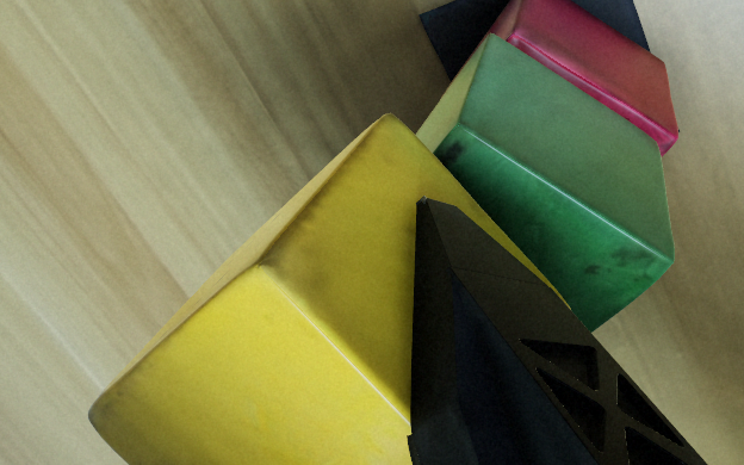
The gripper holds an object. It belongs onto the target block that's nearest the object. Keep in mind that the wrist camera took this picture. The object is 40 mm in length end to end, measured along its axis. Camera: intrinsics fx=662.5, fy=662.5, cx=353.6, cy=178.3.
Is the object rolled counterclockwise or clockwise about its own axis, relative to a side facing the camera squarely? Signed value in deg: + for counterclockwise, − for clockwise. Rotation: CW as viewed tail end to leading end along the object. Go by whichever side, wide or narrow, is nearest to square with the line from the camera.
-21.2

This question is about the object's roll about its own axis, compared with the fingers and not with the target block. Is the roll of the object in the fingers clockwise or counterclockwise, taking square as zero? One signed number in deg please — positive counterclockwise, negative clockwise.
-2.4

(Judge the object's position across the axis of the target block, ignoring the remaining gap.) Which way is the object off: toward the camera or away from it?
Toward the camera, 2 mm.

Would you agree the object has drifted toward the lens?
Yes

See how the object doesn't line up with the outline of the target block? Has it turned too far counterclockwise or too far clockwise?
clockwise

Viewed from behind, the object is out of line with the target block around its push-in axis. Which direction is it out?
Clockwise

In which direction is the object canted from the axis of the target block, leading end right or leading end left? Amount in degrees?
Right, 3.8 degrees

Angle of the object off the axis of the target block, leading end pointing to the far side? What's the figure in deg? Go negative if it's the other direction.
5.1
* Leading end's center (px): (395, 273)
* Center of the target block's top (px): (492, 272)
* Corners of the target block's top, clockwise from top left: (456, 120), (682, 265), (521, 393), (338, 278)
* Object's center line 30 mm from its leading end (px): (318, 413)
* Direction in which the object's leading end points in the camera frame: [0.35, -0.42, 0.84]
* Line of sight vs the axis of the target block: 39.9 degrees
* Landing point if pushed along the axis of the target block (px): (410, 235)
